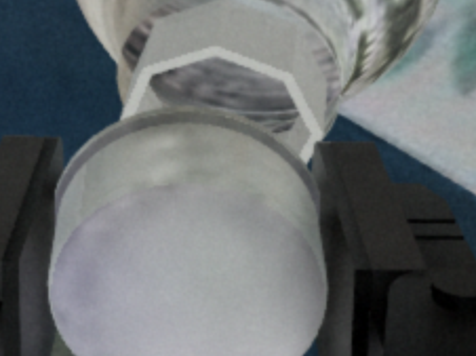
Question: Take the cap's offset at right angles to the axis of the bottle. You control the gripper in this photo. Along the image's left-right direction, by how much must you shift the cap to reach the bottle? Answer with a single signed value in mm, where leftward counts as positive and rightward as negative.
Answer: -2 mm

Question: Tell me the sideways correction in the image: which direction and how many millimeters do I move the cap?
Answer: Right, 2 mm

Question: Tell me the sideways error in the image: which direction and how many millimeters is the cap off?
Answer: Left, 2 mm

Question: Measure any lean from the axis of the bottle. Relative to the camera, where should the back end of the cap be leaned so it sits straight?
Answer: Away from the camera

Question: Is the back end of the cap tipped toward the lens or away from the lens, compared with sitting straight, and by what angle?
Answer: Toward the lens, 9°

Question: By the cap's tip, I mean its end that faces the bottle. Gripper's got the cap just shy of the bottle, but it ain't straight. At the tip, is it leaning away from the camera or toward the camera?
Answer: Away

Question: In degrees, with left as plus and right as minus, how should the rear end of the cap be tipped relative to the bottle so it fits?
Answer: +6°

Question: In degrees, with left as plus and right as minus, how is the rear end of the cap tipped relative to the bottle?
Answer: -6°
